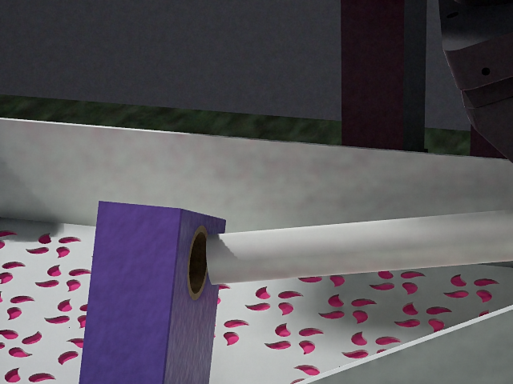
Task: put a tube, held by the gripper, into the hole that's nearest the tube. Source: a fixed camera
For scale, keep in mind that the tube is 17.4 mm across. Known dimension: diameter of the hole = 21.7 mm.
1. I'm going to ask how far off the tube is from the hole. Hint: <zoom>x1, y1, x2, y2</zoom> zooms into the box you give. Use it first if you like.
<zoom>90, 94, 380, 384</zoom>
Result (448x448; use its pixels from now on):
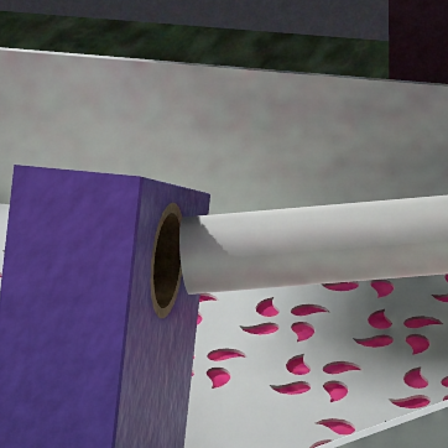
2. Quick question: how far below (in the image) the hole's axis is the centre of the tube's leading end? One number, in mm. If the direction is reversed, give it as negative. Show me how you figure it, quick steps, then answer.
Leading end at [186, 255], hole at [167, 260]
Gap along the axis ≈ 5.0 mm
Pushed straight in, it lands at [165, 253]
Its miss has a component of 6.7 px toward the top of the picture
Scale that way ≈ 4.41 px/mm
Offset = 6.7 / 4.41 = 1.5 mm
=> -1.5
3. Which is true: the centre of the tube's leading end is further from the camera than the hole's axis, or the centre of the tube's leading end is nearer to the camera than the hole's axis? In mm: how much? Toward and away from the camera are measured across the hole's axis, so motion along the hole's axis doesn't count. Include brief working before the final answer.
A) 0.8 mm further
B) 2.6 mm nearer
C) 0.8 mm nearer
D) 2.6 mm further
Leading end at [186, 255], hole at [167, 260]
Gap along the axis ≈ 5.0 mm
Pushed straight in, it lands at [165, 253]
Its miss has a component of 3.2 px nearer to the camera
Scale that way ≈ 1.22 px/mm
Offset = 3.2 / 1.22 = 2.6 mm
=> B
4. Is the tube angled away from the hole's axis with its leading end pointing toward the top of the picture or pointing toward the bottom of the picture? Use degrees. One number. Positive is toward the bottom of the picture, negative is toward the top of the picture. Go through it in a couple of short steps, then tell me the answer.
Leading end at [186, 255]
50 mm back along its center line: [406, 237]
If it were straight, that would be at [403, 277]
The difference has a component of 40.3 px toward the top of the picture
At about 4.51 px/mm, that's 40.3 / 4.51 = 8.9 mm
Its tail end leans asin(8.9 / 50) = 10° that way, so its leading end points toward the bottom of the picture
=> 10
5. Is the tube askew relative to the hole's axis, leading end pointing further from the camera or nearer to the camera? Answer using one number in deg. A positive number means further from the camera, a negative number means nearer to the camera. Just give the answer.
-6
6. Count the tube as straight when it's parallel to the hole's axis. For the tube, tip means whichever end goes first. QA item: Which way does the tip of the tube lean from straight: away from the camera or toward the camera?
The tip leans 6° toward the camera.
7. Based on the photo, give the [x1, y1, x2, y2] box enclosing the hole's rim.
[153, 212, 181, 308]
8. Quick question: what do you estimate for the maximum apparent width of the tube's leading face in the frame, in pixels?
77 px
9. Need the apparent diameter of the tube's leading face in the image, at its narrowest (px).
12 px
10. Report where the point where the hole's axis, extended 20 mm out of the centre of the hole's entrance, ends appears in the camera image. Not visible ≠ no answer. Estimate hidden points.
[252, 269]
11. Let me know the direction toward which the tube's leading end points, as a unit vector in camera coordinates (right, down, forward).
[-0.99, 0.09, 0.13]
